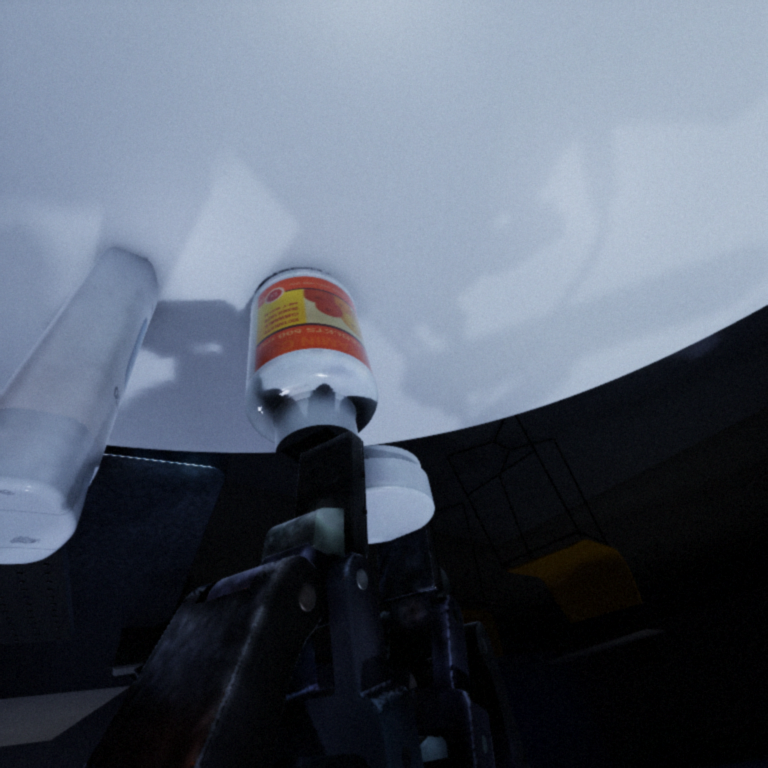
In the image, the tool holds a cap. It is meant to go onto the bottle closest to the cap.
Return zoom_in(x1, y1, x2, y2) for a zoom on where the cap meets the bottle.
zoom_in(210, 310, 540, 640)
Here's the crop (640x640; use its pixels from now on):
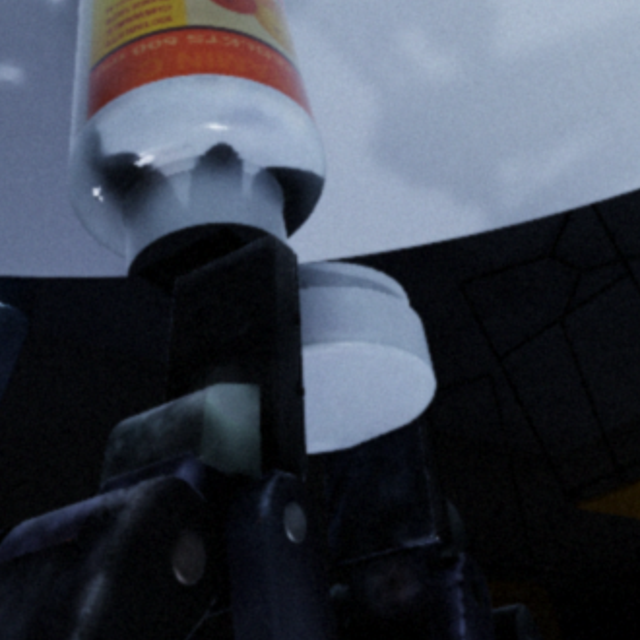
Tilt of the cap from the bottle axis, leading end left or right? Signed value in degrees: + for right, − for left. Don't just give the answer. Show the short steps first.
Leading end at [312, 321]
10 mm back along its center line: [318, 370]
If it were straight, that would be at [323, 370]
The difference has a component of 4.5 px left
At about 5.65 px/mm, that's 4.5 / 5.65 = 0.8 mm
Its back end leans asin(0.8 / 10) = 5° that way, so its leading end points right
Final answer: 5
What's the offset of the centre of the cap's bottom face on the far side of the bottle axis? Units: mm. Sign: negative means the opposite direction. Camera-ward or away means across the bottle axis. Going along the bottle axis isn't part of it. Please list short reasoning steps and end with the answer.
Leading end at [312, 321], bottle at [211, 274]
Gap along the axis ≈ 14.9 mm
Pushed straight on, it lands at [299, 256]
Its miss has a component of 1.7 px toward the camera
Scale that way ≈ 2.9 px/mm
Offset = 1.7 / 2.9 = 0.6 mm
Final answer: -0.6
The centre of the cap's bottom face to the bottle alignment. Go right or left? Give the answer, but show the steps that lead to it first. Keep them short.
Leading end at [312, 321], bottle at [211, 274]
Gap along the axis ≈ 14.9 mm
Pushed straight on, it lands at [299, 256]
Its miss has a component of 89.7 px right
Scale that way ≈ 5.06 px/mm
Offset = 89.7 / 5.06 = 17.7 mm
Final answer: left
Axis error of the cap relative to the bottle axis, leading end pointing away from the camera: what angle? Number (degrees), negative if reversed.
1
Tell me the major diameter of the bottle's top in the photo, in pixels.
165
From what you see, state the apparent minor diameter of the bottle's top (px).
94
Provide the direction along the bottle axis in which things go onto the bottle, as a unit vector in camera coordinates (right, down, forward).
[-0.20, -0.70, 0.68]
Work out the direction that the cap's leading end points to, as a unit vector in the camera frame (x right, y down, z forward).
[-0.13, -0.70, 0.71]
